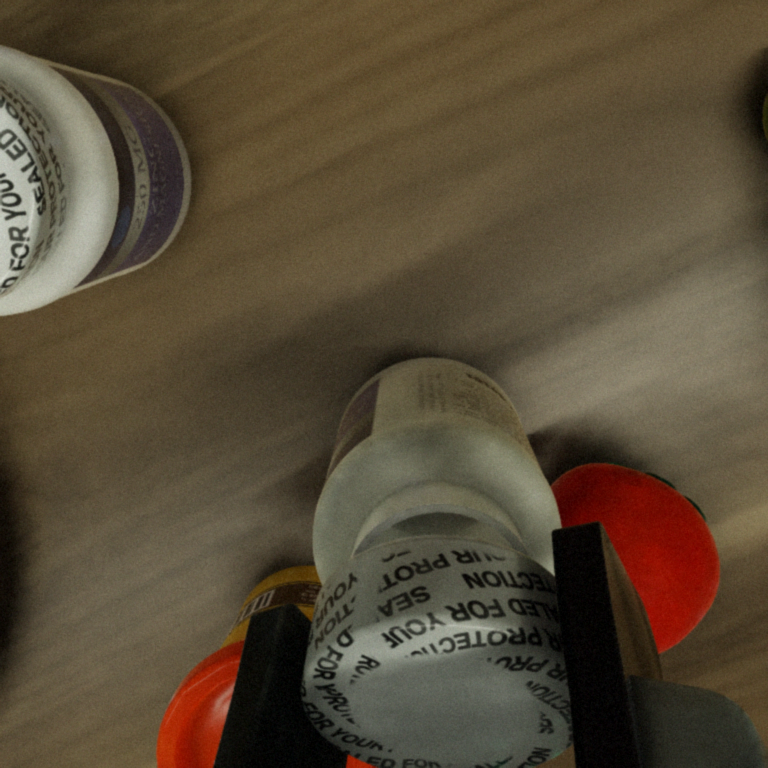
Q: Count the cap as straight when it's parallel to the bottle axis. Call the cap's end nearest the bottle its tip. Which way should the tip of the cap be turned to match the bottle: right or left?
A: Left
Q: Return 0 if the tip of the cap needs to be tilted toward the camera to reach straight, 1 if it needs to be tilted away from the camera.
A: 1
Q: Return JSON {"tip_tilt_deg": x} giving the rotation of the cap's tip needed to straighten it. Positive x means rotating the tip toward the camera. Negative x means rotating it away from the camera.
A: {"tip_tilt_deg": -25.8}
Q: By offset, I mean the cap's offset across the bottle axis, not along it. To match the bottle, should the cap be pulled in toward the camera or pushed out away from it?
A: Pushed out
